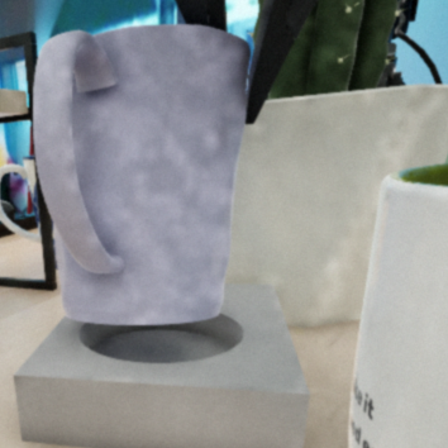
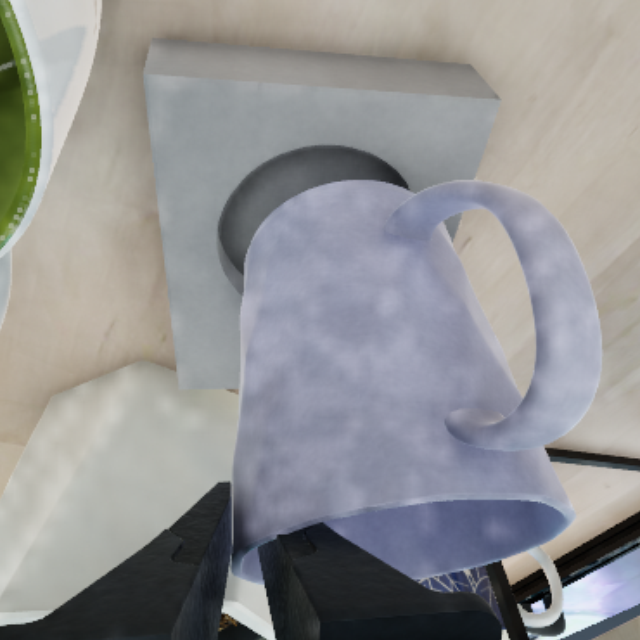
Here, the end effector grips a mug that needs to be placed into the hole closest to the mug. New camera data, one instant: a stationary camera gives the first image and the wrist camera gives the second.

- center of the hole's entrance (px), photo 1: x=158, y=329
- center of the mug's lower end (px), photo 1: x=140, y=312
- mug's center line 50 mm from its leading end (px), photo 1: x=140, y=197
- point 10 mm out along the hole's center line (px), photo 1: x=158, y=308
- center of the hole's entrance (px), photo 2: x=320, y=244
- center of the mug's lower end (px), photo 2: x=345, y=259
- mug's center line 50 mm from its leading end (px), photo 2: x=368, y=382
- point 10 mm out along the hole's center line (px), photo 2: x=323, y=261
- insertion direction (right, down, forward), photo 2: [-0.12, -0.73, 0.67]
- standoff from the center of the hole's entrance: 8 mm
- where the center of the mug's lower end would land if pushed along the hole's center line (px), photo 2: x=342, y=247
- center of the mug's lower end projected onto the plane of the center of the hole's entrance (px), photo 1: x=140, y=328
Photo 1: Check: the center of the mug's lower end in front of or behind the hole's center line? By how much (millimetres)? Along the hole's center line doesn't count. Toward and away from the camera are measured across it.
behind, 2 mm
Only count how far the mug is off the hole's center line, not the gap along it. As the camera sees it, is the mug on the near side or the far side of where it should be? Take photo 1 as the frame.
the far side
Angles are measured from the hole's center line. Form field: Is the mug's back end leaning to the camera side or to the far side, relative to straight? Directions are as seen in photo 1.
The back end leans 10.8° to the far side.
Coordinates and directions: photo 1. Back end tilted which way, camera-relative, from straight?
Away from the camera.
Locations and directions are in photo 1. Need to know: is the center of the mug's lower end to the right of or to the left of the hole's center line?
left
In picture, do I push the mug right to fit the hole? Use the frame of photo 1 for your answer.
Yes
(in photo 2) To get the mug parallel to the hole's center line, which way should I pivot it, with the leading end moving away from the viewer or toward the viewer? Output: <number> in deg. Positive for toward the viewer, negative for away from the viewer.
-10.5
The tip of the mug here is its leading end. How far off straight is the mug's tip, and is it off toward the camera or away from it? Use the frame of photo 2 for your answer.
10.5°, toward the camera
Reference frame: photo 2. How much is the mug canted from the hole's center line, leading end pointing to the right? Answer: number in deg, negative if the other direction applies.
2.7
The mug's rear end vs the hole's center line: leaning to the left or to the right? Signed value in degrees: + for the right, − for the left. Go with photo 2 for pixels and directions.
-2.7
